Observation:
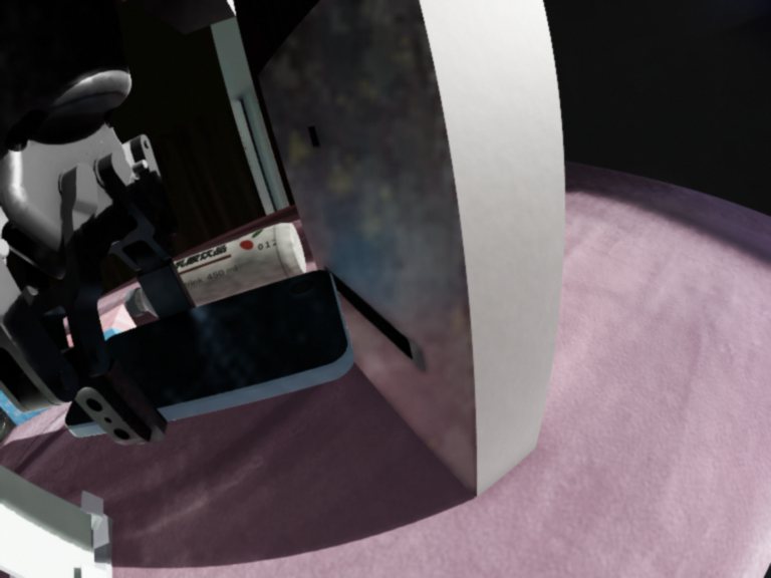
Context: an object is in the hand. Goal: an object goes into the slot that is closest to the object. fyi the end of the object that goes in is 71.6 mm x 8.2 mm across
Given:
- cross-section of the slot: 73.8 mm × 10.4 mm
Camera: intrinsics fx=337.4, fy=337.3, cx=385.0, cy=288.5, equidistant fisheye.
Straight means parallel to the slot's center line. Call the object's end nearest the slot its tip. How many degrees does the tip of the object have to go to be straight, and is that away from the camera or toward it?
12°, away from the camera
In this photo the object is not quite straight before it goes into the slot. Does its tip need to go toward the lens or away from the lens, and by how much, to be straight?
Away from the lens, 12°
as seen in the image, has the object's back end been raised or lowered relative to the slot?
it's been raised.
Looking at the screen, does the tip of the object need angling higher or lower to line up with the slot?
Higher
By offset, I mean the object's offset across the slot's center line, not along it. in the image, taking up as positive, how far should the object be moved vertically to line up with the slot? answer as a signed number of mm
-4 mm
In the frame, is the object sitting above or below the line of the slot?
Above
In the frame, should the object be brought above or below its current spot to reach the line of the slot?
Below
